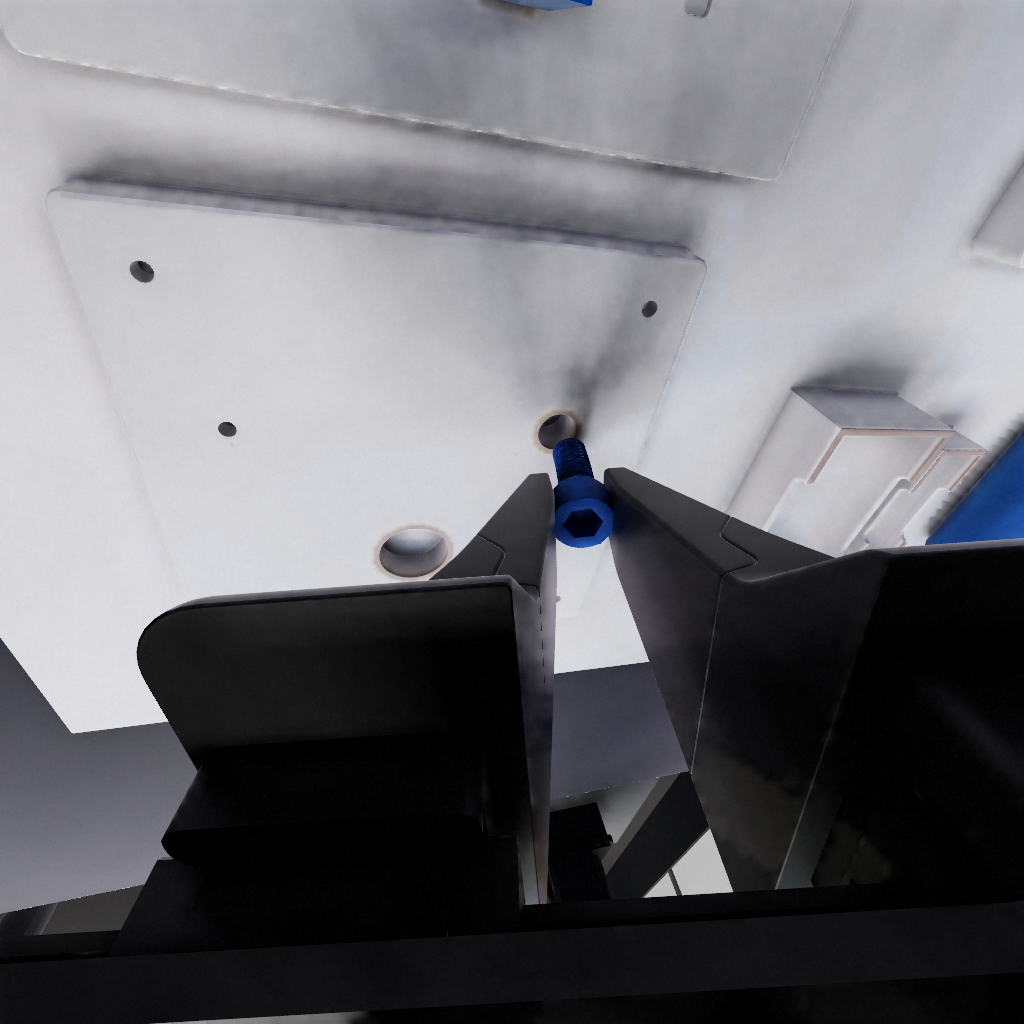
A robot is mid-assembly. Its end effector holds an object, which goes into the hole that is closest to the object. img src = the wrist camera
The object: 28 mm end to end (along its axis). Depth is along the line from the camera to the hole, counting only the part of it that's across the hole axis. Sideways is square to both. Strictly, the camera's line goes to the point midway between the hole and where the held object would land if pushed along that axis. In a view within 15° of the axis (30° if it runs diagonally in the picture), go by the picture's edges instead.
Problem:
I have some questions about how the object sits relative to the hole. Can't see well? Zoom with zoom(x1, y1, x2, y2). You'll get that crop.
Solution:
zoom(490, 360, 680, 550)
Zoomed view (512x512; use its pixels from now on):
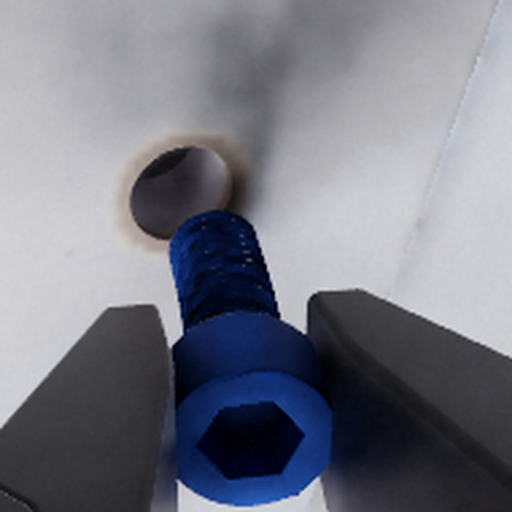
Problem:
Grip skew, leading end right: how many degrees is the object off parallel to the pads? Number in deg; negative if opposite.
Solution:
1
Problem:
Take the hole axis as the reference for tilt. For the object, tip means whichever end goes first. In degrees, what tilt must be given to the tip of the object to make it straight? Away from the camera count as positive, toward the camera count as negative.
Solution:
-11°
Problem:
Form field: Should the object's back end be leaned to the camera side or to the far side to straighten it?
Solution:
The back end should be leaned 11° to the far side.
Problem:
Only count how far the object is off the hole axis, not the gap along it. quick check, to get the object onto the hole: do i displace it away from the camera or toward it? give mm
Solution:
toward the camera, 5.1 mm
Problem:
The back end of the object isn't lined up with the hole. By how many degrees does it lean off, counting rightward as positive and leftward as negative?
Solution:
-8°
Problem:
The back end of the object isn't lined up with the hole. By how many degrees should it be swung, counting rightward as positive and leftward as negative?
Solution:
+8°
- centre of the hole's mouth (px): (180, 195)
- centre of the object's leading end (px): (213, 247)
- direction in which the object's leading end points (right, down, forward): [-0.01, -0.59, 0.81]
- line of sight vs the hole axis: 38°
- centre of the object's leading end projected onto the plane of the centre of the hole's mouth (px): (206, 233)
